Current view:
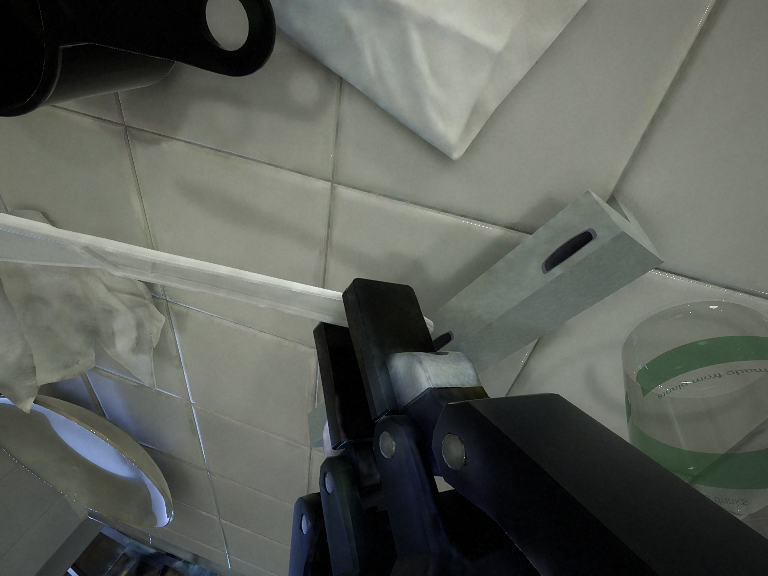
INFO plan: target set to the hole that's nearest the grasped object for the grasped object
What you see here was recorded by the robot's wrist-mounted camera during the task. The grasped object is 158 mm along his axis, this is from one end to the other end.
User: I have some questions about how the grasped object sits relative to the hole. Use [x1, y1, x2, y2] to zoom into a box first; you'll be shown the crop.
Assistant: [250, 240, 530, 520]
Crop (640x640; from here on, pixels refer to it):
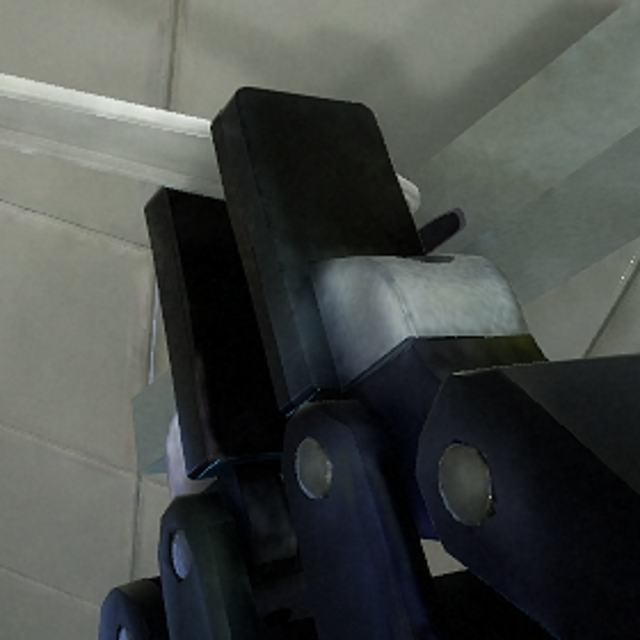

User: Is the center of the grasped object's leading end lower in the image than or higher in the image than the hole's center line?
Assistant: higher

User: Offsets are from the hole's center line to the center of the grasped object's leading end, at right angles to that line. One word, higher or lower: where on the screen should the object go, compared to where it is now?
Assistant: lower

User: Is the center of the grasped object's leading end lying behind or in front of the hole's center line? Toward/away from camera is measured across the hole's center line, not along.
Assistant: in front

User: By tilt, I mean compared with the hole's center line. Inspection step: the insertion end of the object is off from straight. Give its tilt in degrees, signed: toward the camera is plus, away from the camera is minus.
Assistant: 8°
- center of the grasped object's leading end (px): [416, 204]
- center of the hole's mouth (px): [425, 240]
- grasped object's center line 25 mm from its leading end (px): [267, 172]
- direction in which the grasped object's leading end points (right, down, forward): [0.85, 0.23, 0.48]
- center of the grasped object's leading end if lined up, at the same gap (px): [384, 233]
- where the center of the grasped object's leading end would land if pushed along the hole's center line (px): [456, 213]
